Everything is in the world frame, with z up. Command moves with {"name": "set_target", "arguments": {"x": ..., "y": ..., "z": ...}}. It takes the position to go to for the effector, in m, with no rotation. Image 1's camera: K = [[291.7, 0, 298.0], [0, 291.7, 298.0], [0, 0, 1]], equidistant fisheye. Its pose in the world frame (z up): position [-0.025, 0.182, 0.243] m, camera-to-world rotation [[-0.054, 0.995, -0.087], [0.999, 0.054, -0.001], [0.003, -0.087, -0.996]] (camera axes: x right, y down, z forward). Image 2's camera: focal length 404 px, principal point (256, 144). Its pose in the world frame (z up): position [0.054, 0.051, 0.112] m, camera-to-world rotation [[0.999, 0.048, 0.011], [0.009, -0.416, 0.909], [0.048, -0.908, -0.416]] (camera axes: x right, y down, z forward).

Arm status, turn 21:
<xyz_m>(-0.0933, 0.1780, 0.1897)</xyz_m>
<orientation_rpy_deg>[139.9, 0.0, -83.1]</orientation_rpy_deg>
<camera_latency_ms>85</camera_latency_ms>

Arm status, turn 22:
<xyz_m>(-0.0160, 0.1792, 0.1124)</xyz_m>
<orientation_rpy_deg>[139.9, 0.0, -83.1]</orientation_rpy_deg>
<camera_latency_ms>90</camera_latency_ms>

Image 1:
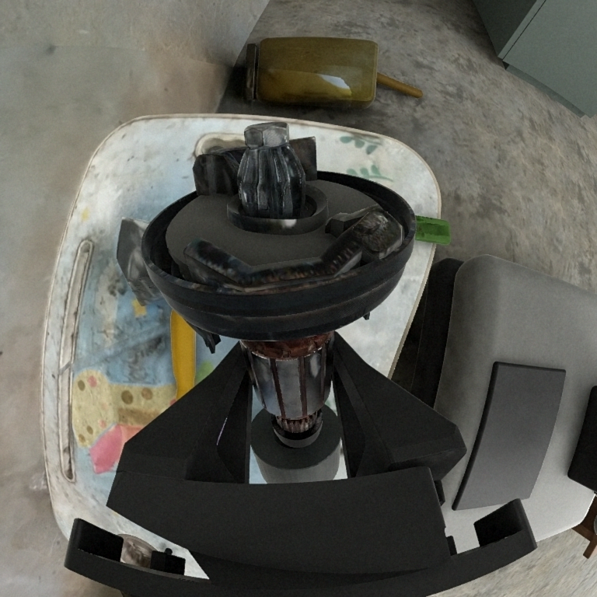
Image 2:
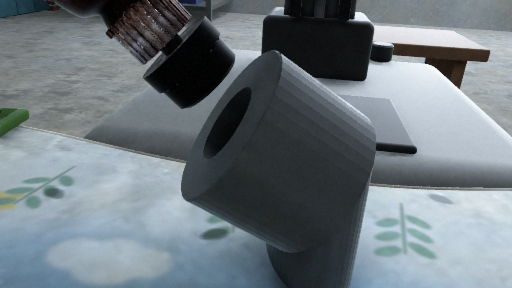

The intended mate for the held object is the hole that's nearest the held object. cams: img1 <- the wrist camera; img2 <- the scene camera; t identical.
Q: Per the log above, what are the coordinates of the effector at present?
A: (-0.0160, 0.1792, 0.1124)

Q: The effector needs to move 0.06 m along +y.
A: {"name": "set_target", "arguments": {"x": -0.0160, "y": 0.2392, "z": 0.1124}}
